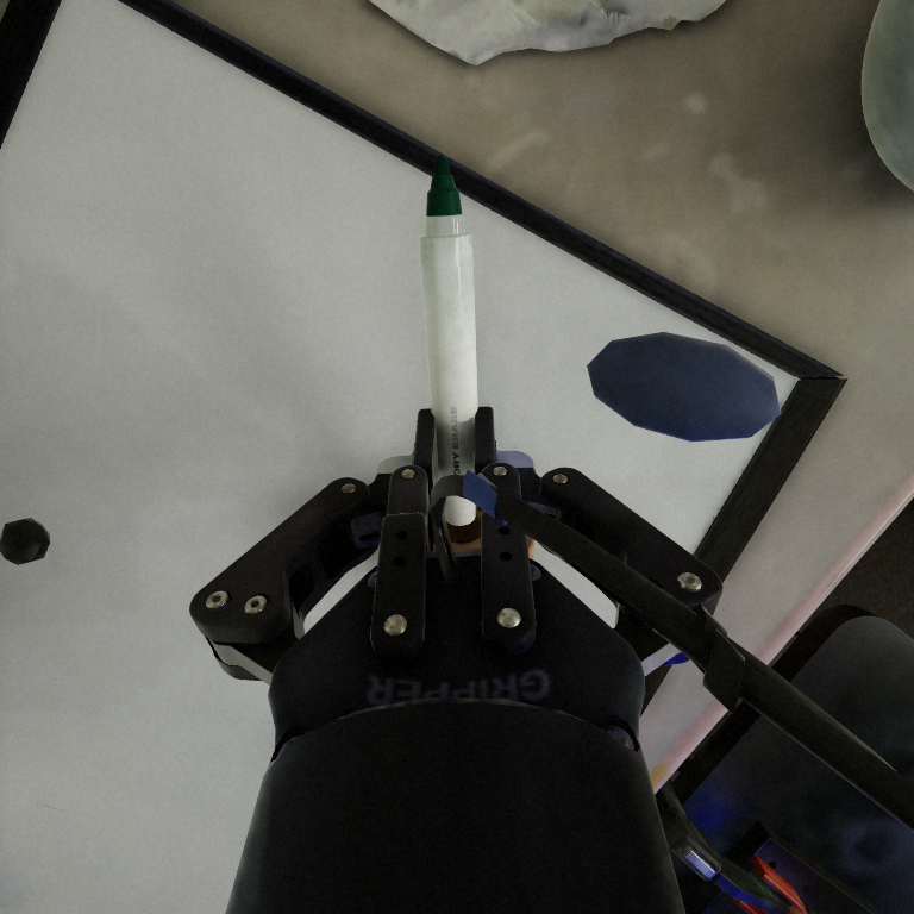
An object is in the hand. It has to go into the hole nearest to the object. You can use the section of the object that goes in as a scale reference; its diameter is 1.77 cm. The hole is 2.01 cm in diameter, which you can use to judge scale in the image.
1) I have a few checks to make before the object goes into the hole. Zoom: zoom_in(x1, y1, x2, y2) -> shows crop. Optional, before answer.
zoom_in(300, 370, 510, 580)
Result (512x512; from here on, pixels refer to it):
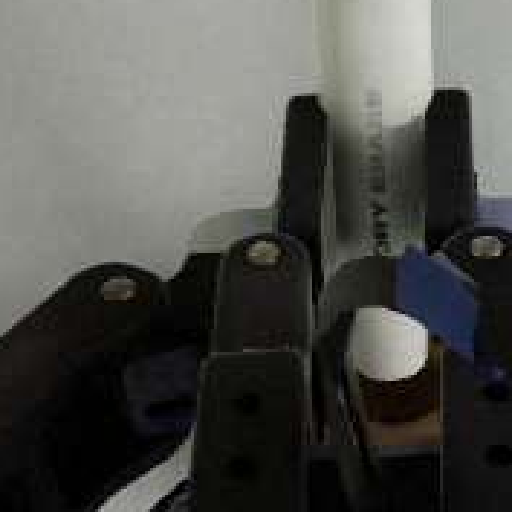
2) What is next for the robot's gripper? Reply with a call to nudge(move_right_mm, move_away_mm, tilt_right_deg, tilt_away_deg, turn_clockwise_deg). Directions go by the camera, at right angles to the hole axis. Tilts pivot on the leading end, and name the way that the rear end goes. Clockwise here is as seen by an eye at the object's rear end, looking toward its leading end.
nudge(0.5, -3.4, 0, -6, 0)
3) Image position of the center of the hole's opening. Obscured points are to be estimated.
[393, 383]
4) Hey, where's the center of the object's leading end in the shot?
[389, 361]
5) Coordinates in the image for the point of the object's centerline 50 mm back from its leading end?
[375, 98]
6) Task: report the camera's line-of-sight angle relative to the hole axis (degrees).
47.9 degrees
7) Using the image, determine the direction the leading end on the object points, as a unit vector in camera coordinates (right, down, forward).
[0.05, 0.88, 0.47]
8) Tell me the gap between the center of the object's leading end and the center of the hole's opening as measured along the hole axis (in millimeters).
2 mm
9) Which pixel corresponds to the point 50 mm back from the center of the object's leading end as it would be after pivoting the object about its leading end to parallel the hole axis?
[375, 114]
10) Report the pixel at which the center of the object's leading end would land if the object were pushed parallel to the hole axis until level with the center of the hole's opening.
[390, 370]
